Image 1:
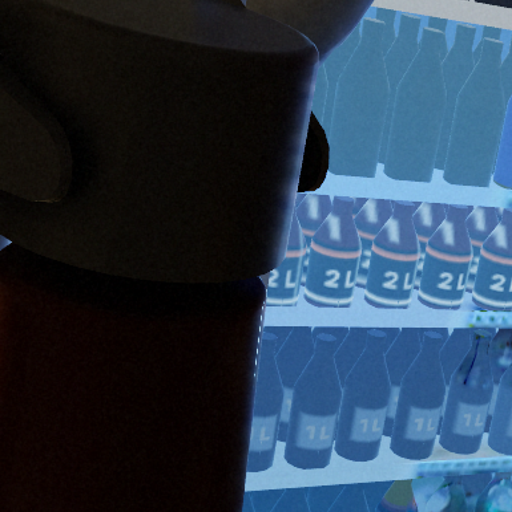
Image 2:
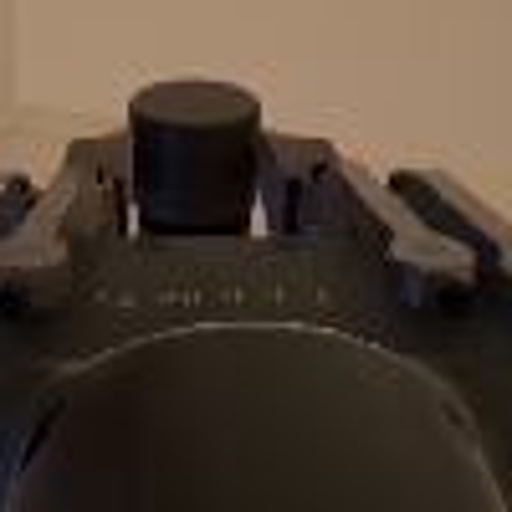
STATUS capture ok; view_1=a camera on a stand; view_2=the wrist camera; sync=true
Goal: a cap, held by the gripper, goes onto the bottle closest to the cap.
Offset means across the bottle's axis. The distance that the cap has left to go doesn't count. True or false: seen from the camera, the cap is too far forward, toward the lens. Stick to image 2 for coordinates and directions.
True
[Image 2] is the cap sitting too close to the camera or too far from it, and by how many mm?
too close to the camera, 0.7 mm
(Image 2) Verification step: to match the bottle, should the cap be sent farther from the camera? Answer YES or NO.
YES
